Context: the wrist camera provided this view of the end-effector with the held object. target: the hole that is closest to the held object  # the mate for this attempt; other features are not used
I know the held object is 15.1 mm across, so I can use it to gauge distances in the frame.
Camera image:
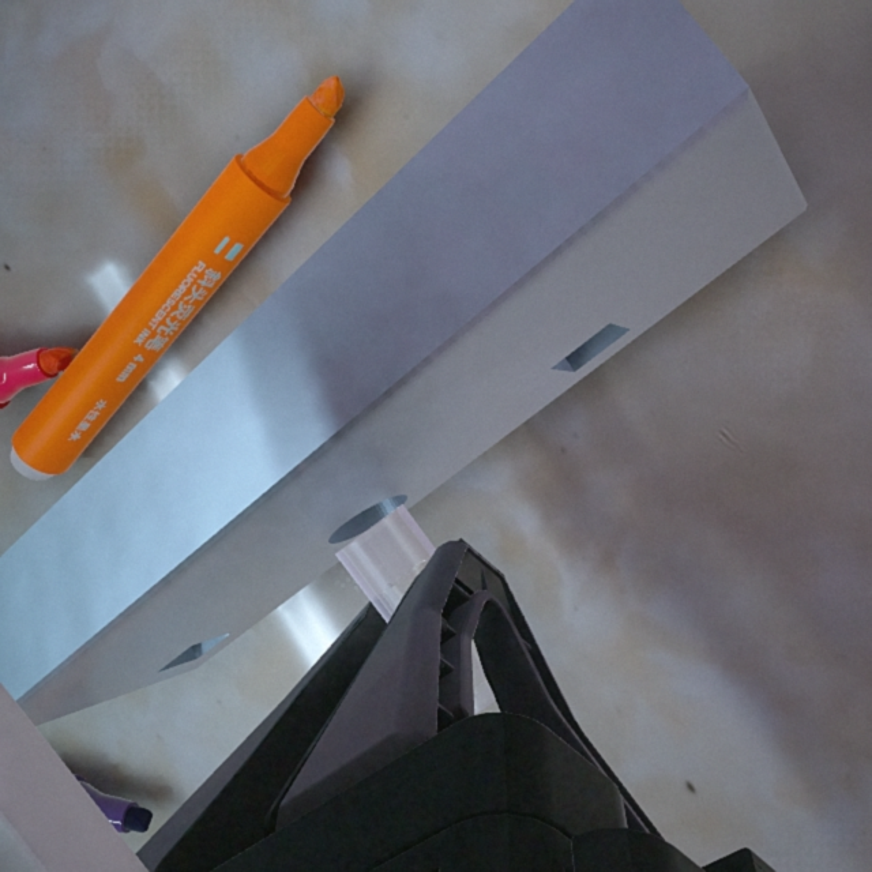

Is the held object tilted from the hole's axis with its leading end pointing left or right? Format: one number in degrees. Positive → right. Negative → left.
-6

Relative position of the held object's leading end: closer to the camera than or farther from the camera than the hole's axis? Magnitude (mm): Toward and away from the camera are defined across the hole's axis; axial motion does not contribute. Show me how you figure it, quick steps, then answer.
Leading end at (369, 528), hole at (368, 519)
Gap along the axis ≈ 2.4 mm
Pushed straight in, it lands at (362, 517)
Its miss has a component of 4.4 px closer to the camera
Scale that way ≈ 1.15 px/mm
Offset = 4.4 / 1.15 = 3.8 mm
=> 3.8 mm closer

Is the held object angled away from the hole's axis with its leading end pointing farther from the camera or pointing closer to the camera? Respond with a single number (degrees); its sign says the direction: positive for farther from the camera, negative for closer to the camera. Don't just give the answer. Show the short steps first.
If it were straight, the held object would be seen about 78° from end-on
It's seen about 90° from end-on
Its tail end leans 90 - 78 = 12° farther from the camera, so its leading end points closer to the camera
=> -12
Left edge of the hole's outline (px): (328, 542)
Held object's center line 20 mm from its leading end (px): (434, 618)
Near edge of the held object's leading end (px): (369, 528)
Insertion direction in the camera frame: [-0.51, -0.82, 0.25]
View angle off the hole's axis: 78°
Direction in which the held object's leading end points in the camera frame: [-0.60, -0.80, 0.03]
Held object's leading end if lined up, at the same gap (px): (374, 530)
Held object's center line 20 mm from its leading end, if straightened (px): (425, 625)
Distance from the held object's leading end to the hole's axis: 3.9 mm
